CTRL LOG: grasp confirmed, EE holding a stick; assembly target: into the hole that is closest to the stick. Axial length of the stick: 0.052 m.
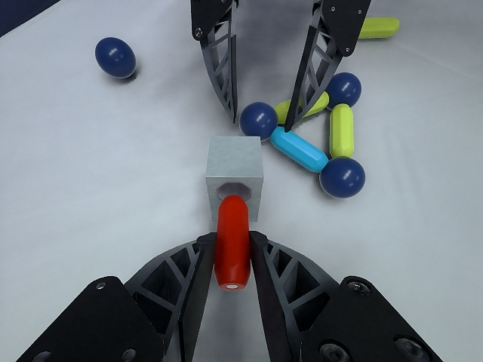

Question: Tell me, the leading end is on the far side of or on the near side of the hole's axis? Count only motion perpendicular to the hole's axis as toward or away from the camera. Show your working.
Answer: Leading end at (233,201), hole at (233,193)
Gap along the axis ≈ 1.9 mm
Pushed straight in, it lands at (233,198)
Its miss has a component of 5.2 px to the far side
Scale that way ≈ 0.93 px/mm
Offset = 5.2 / 0.93 = 5.6 mm
Answer: Far side

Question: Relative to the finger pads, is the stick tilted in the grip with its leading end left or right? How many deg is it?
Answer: 0 degrees
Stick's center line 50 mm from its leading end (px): (232,282)
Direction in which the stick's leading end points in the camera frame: [-0.01, -0.73, 0.68]
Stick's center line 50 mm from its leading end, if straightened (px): (231,284)
